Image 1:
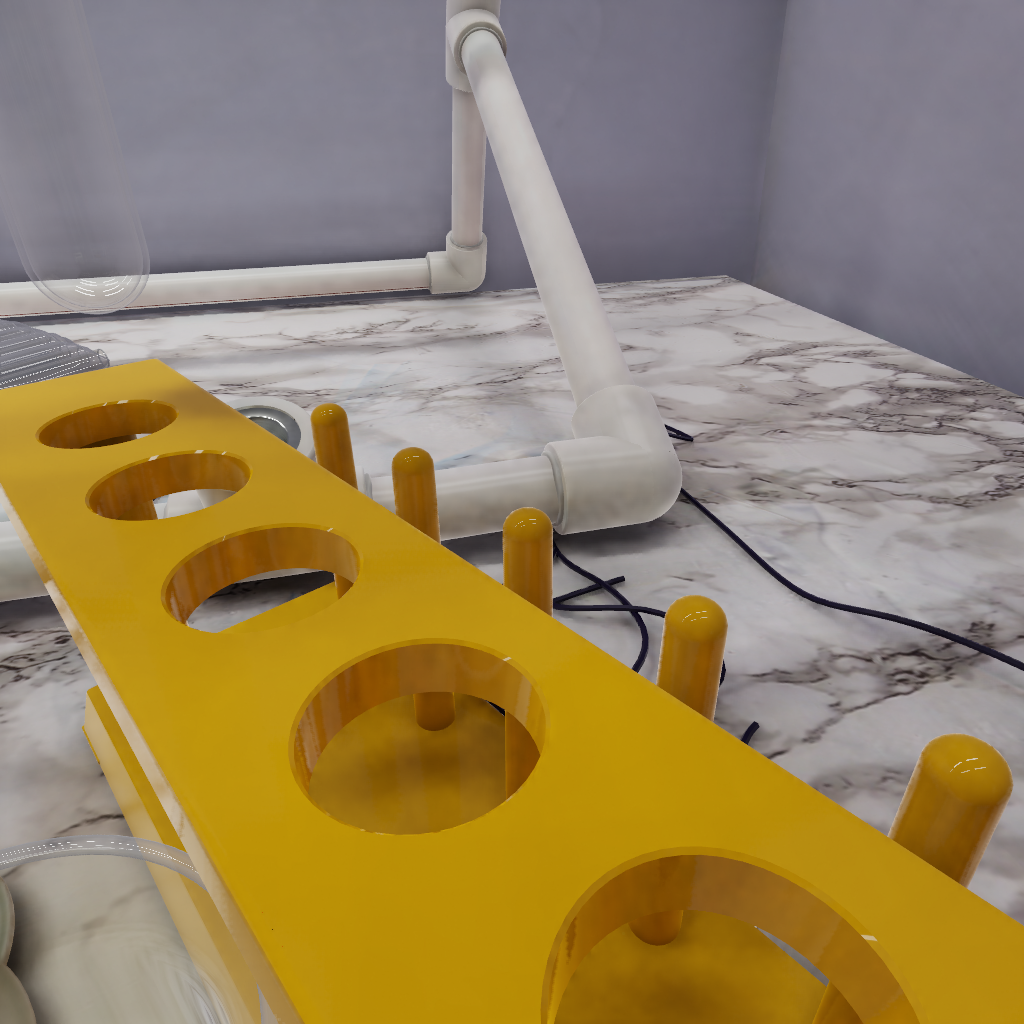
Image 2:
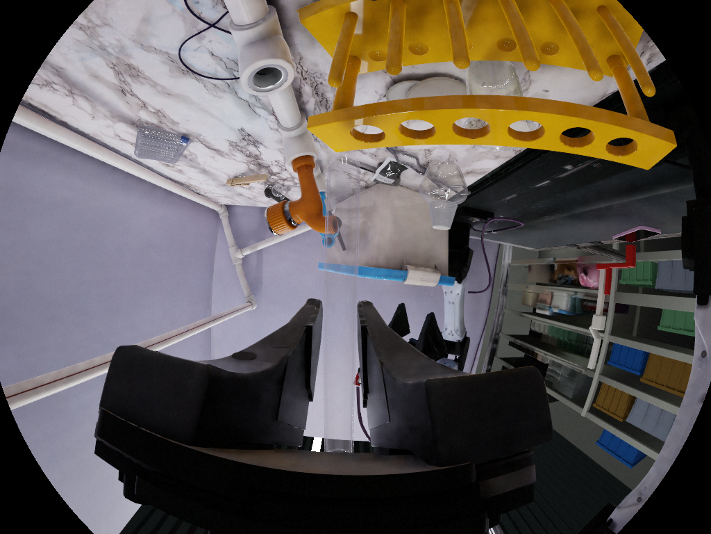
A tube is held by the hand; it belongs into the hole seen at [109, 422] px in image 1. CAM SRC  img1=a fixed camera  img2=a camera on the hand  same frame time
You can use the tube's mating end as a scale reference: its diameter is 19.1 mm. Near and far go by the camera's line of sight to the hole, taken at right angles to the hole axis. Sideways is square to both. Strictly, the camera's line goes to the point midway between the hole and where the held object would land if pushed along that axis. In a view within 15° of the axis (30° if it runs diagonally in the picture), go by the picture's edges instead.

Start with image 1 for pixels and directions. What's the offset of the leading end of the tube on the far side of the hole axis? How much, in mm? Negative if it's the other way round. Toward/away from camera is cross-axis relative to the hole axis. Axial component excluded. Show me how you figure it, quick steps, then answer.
Image 1: leading end at (104, 311), hole at (109, 422)
Image 2: leading end at (344, 154), hole at (367, 134)
Let g be the gap along the axis, d the offset away from image 1's camera, and s the offset to the right in image 1
s ≈ 4.4 mm
In image 1 it looks 19.5 mm out along the axis: 0.95 g + 0.32 d - 0.01 s = 19.5
In image 2 it looks -12.5 mm across the axis (right is positive): -0.96 d - 0.28 s = -12.5
Solving: g = 16.6 mm, d = 11.7 mm
Answer: 11.7
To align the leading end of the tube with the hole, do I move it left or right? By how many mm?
4.4 mm left
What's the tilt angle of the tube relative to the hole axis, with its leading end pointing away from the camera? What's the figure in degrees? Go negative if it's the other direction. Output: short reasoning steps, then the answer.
If it were straight, the tube would be seen about 78° from end-on
It's seen about 73° from end-on
Its tail end leans 78 - 73 = 5° closer to the camera, so its leading end points farther from the camera
Answer: 5
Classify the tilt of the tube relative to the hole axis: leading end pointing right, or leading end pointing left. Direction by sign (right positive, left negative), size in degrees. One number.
1
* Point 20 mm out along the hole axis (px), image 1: (73, 308)
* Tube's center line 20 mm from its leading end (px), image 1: (66, 192)
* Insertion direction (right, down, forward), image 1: [0.01, 0.87, 0.49]
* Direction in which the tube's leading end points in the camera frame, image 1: [-0.01, 0.82, 0.57]
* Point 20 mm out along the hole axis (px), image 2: (364, 162)
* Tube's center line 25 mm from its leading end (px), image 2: (343, 192)
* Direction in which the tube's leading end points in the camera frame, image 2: [0.02, -1.00, 0.01]
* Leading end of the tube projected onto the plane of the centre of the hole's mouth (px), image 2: (348, 131)
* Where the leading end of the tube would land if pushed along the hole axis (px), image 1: (130, 398)
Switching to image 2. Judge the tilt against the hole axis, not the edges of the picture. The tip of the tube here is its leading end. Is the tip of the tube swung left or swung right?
It's swung left.
